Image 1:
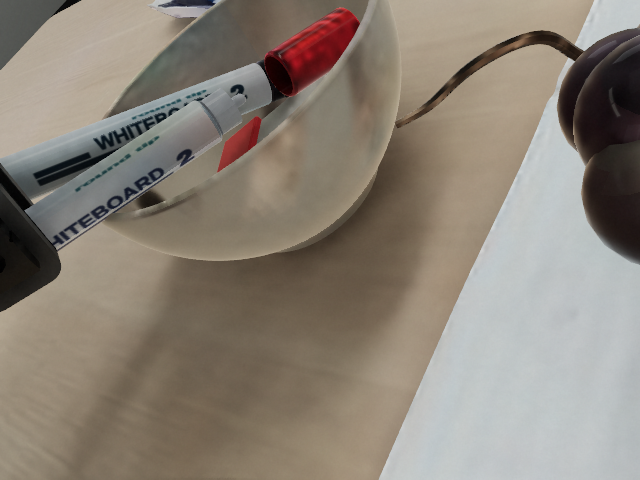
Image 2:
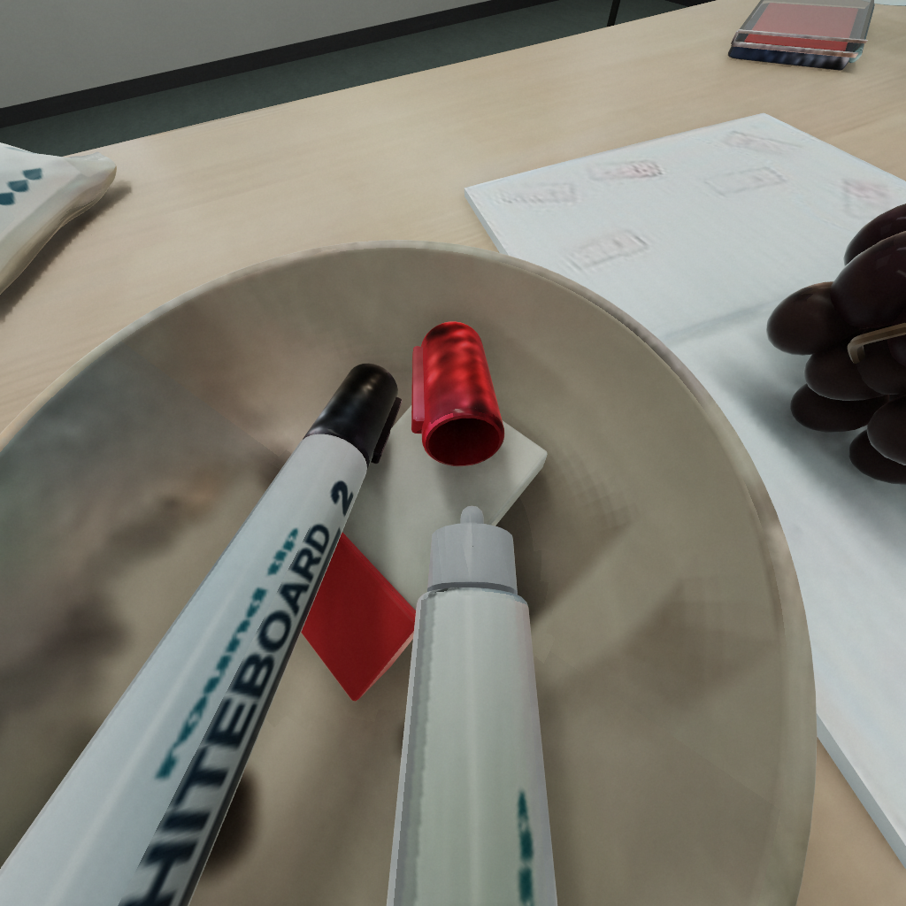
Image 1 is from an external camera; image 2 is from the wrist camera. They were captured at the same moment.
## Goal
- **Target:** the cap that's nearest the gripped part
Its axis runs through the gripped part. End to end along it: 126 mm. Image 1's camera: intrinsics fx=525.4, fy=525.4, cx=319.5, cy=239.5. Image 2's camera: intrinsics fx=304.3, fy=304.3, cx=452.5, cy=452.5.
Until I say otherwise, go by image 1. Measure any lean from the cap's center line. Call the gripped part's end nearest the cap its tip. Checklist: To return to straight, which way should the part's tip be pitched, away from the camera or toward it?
The tip should be pitched 7° away from the camera.
